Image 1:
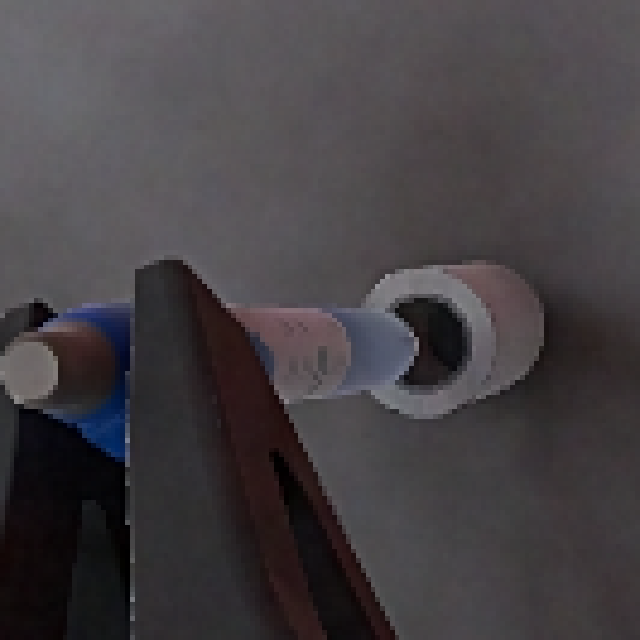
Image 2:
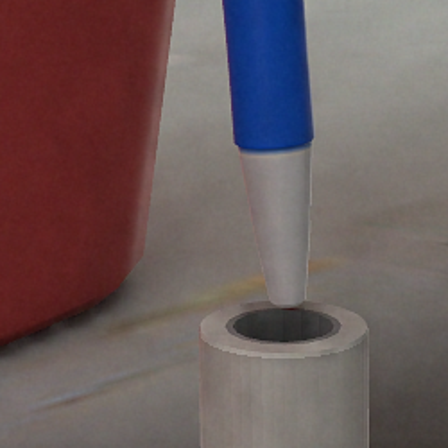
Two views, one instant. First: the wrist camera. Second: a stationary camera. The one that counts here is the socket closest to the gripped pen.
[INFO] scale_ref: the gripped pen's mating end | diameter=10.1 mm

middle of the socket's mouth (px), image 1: [422, 342]
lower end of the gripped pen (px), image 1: [403, 345]
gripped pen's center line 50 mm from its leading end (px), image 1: [328, 353]
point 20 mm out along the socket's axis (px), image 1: [385, 352]
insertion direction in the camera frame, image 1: [0.38, 0.13, 0.92]
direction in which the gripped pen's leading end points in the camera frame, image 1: [0.30, 0.19, 0.94]
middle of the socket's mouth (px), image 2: [283, 325]
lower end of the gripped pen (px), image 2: [288, 305]
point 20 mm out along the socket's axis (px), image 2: [281, 174]
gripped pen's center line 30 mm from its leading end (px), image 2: [269, 72]
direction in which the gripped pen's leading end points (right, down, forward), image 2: [0.09, 0.99, 0.11]
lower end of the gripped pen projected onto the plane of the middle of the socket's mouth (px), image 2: [288, 330]
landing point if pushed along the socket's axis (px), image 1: [409, 344]

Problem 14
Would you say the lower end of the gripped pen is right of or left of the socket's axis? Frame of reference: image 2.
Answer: right

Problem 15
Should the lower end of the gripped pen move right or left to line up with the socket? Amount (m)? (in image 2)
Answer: left, 0.0007 m

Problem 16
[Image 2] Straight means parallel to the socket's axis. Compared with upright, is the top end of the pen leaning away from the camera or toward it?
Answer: away

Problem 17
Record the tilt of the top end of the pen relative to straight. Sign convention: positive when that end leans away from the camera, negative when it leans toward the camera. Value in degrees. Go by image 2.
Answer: 4°
